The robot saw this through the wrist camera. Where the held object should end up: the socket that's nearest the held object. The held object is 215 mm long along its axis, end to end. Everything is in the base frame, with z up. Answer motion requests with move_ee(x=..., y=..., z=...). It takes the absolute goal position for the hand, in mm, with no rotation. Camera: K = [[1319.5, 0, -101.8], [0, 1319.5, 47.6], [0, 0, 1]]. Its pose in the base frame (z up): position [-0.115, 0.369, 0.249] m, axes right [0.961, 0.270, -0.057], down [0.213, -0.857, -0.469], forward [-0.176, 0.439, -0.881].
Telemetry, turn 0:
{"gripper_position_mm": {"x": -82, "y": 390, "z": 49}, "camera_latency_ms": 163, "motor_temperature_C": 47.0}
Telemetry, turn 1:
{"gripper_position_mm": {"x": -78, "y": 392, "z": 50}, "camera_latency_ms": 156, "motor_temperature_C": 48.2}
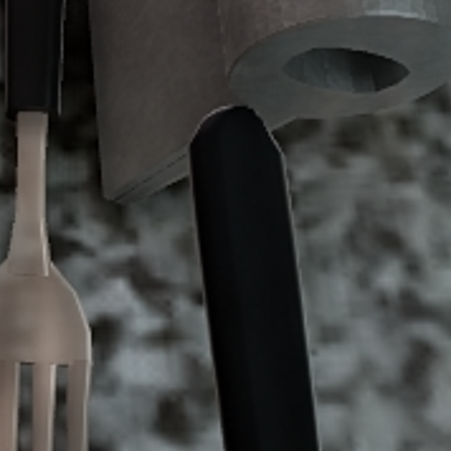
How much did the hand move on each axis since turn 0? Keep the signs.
{"x": 4, "y": 2, "z": 1}
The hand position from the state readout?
{"x": -78, "y": 392, "z": 50}
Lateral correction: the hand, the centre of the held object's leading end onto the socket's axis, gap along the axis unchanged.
move_ee(x=-60, y=397, z=51)
